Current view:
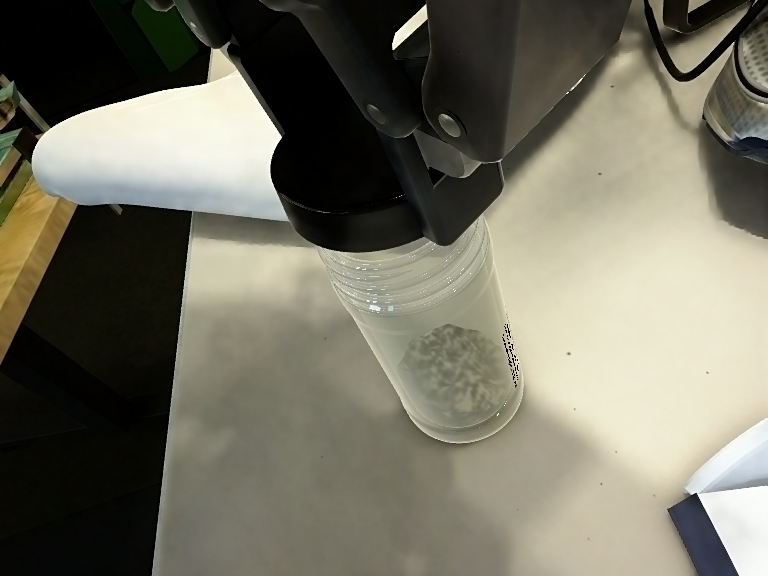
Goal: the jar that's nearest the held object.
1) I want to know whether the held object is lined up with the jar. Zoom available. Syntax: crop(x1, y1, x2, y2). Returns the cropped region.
crop(250, 0, 580, 330)
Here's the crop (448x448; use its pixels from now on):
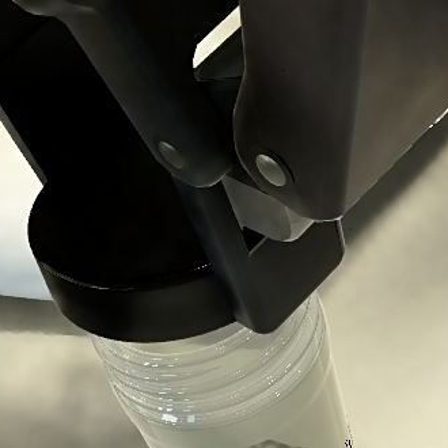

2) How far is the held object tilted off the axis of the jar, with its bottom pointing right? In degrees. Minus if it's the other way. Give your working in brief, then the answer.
Bottom at [175, 247]
10 mm back along its center line: [163, 204]
If it were straight, that would be at [158, 206]
The difference has a component of 5.1 px right
At about 5.58 px/mm, that's 5.1 / 5.58 = 0.9 mm
Its top leans asin(0.9 / 10) = 5° that way, so its bottom points left
Answer: -5
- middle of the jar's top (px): [189, 280]
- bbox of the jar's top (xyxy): [88, 208, 296, 363]
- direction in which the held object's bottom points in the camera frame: [0.21, 0.64, 0.74]
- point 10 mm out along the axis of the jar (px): [174, 242]
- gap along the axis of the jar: 8.5 mm
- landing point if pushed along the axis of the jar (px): [188, 280]
